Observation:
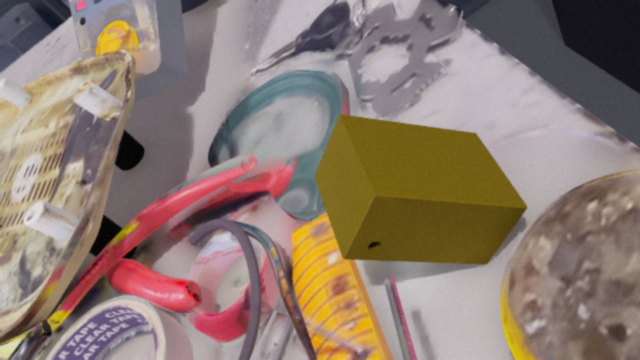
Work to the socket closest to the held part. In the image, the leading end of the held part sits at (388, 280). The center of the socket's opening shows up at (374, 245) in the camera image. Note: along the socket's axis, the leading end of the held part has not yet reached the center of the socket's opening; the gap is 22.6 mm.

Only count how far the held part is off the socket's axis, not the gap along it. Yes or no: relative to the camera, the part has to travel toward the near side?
No

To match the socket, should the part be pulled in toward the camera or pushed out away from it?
Pushed out

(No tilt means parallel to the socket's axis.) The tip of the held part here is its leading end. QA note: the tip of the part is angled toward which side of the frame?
Right

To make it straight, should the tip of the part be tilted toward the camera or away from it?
The tip should be tilted 16° toward the camera.

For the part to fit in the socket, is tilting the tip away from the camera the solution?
No

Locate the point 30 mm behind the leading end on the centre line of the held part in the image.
(407, 340)

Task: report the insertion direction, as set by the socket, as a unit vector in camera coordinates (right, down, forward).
[-0.24, -0.66, 0.71]

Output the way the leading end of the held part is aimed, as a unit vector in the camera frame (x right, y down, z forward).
[-0.09, -0.47, 0.88]

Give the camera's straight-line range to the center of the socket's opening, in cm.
23.4 cm

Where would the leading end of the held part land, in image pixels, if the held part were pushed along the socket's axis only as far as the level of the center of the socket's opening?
(369, 233)

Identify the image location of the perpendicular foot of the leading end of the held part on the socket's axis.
(393, 292)
